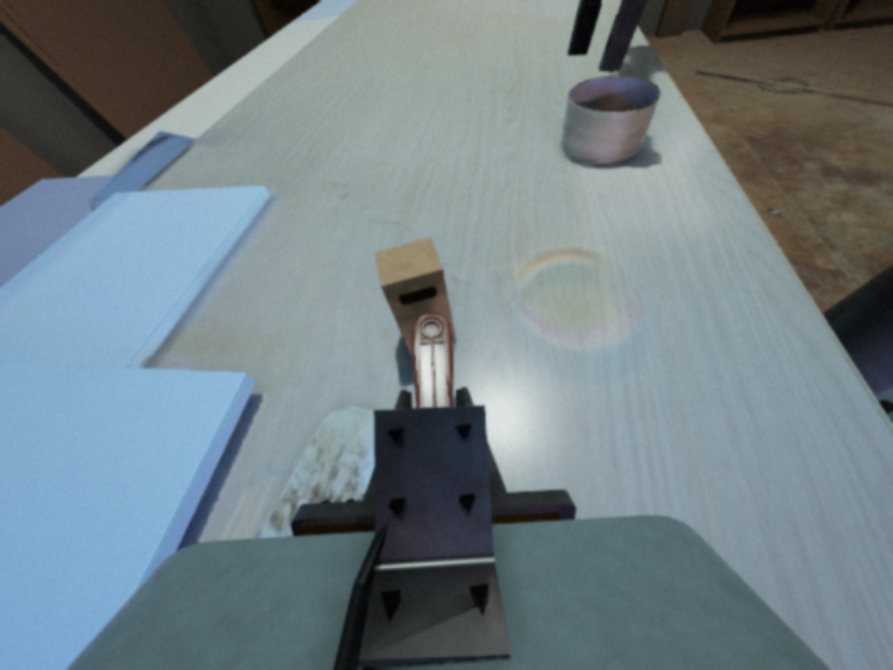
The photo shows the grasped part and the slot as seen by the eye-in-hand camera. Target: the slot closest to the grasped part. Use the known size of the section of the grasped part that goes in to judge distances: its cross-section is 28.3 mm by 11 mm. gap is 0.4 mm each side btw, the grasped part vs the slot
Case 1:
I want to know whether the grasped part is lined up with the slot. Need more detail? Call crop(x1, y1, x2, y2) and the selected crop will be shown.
crop(340, 280, 510, 450)
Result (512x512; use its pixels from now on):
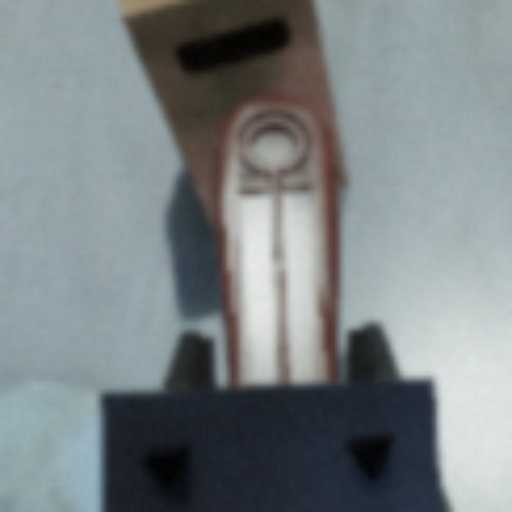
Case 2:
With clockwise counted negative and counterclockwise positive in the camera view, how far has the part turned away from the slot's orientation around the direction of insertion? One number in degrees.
-7°
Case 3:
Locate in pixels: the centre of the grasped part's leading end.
x=272, y=103
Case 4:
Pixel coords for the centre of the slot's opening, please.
x=234, y=47
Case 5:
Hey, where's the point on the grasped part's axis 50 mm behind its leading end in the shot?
x=279, y=296
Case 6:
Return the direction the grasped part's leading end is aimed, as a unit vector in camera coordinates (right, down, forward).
[-0.06, -0.86, 0.50]
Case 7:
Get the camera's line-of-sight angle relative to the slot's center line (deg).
47°
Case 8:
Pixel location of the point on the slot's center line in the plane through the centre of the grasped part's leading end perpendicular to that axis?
x=250, y=108
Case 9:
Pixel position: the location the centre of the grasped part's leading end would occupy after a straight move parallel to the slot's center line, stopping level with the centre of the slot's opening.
x=254, y=42
